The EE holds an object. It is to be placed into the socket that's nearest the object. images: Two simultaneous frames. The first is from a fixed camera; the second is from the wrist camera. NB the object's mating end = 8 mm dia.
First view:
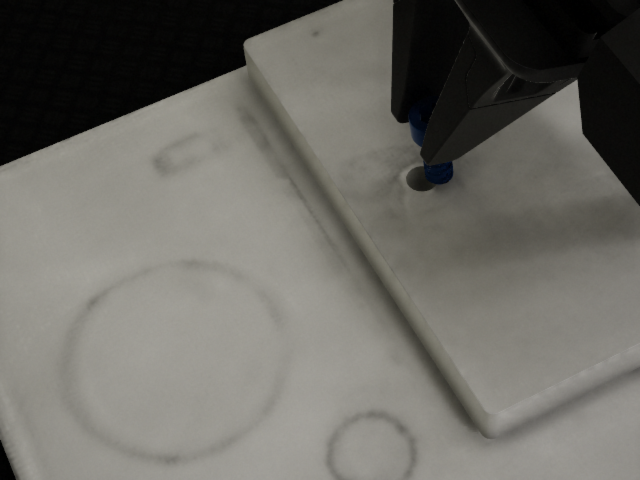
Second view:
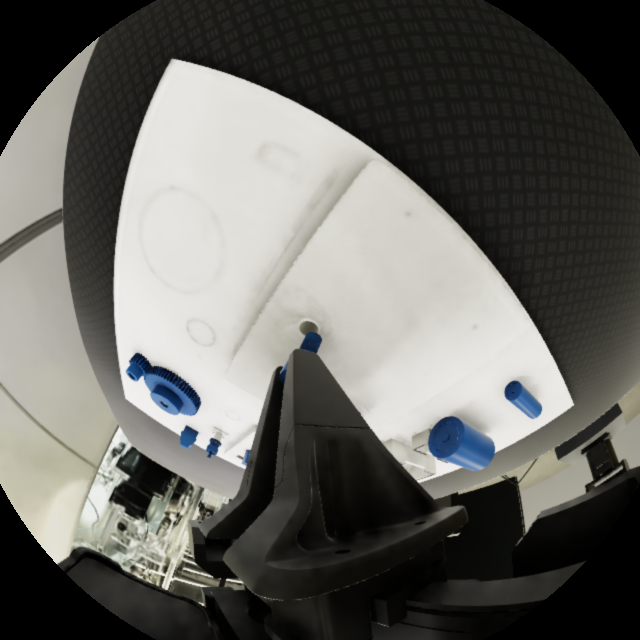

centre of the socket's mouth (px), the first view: (422, 178)
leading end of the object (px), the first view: (439, 173)
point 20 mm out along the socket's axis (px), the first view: (421, 132)
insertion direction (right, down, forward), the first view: [0.07, 0.59, 0.81]
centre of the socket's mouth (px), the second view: (308, 329)
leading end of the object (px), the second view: (313, 338)
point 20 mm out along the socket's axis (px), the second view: (298, 359)
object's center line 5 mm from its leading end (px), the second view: (310, 345)
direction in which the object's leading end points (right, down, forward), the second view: [0.25, -0.54, 0.80]
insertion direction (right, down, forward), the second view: [0.16, -0.58, 0.80]
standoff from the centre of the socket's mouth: 1.4 mm
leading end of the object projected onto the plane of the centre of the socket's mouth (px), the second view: (314, 336)
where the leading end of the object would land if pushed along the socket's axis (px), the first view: (439, 177)
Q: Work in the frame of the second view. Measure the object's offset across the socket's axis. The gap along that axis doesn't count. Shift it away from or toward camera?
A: Toward
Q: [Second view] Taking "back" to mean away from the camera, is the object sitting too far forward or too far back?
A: too far back
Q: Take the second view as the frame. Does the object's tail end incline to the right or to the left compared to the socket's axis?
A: left
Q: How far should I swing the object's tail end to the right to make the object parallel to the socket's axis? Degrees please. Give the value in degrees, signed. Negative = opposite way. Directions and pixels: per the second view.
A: +6
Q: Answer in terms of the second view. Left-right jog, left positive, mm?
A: 3.5 mm
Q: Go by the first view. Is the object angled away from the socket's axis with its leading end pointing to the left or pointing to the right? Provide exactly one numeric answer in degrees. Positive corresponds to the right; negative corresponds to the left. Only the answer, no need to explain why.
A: +4
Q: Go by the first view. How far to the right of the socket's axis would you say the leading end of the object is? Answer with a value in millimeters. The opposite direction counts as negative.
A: +4.8
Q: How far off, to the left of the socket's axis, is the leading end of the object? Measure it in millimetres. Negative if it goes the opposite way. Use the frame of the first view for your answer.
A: -4.8
